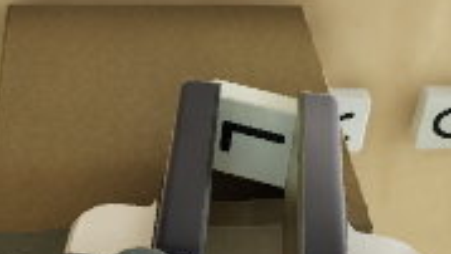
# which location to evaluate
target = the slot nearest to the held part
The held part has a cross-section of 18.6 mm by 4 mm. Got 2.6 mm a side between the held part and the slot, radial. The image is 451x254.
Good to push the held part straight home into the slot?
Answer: No. Twist the held part 20° counterclockwise, as seen from its tail end. Then slide it straight in.
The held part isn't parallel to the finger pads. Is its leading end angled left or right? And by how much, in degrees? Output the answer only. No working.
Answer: 0°
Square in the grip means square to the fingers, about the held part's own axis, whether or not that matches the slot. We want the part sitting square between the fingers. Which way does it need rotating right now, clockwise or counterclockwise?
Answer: It needs rotating counterclockwise, by 9°.
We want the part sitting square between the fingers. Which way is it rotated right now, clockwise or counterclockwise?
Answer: Right now it's rotated clockwise, by 9°.
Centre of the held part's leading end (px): (248, 171)
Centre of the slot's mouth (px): (237, 180)
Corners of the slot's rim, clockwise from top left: (172, 162), (295, 160), (305, 198), (175, 201)
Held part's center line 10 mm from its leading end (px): (254, 132)
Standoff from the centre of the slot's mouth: 2.7 mm
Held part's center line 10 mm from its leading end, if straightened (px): (254, 131)
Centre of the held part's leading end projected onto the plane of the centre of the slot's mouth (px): (246, 181)
